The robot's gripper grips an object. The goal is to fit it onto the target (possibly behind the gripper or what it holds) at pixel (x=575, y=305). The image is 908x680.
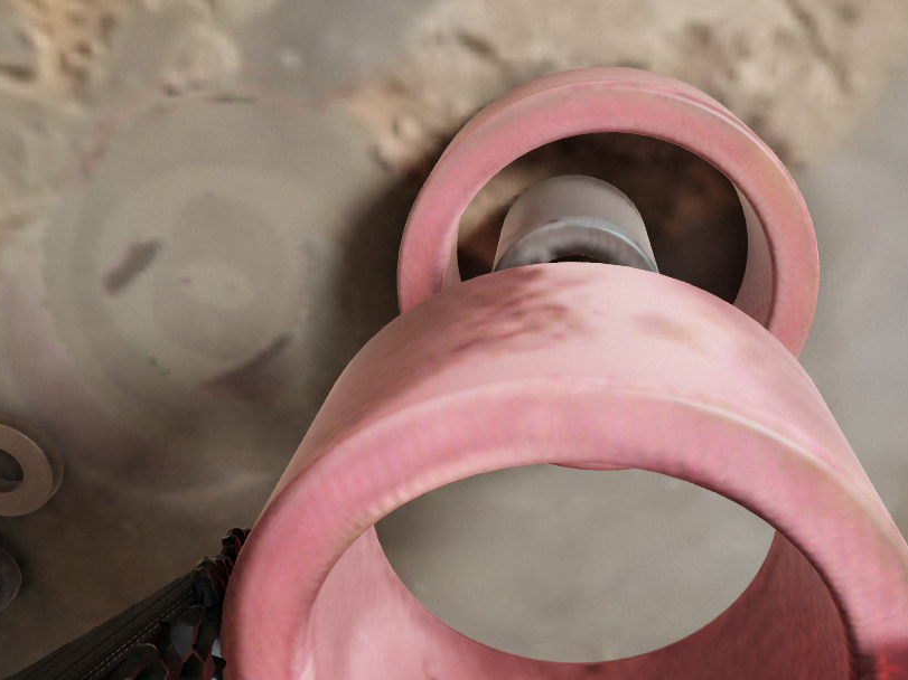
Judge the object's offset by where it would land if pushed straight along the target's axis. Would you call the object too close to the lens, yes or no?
No

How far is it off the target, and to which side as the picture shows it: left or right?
0.9 mm to the left

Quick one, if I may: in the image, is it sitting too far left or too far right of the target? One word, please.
left
